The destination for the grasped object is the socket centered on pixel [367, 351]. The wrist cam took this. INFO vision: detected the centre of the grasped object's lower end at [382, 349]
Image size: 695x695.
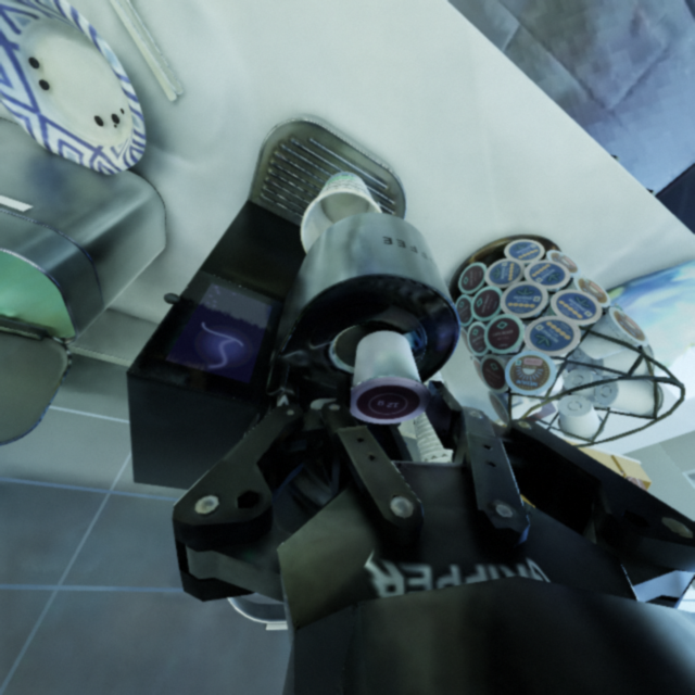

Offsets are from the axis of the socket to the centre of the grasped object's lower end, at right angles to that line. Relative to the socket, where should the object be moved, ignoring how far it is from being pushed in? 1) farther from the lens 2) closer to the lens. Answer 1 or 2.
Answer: 1
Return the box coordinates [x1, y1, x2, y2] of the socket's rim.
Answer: [330, 324, 404, 374]
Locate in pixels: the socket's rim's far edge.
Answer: [370, 374]
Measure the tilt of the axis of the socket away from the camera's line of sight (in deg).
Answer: 47.6°
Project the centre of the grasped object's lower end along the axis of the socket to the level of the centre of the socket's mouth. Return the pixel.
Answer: [382, 344]
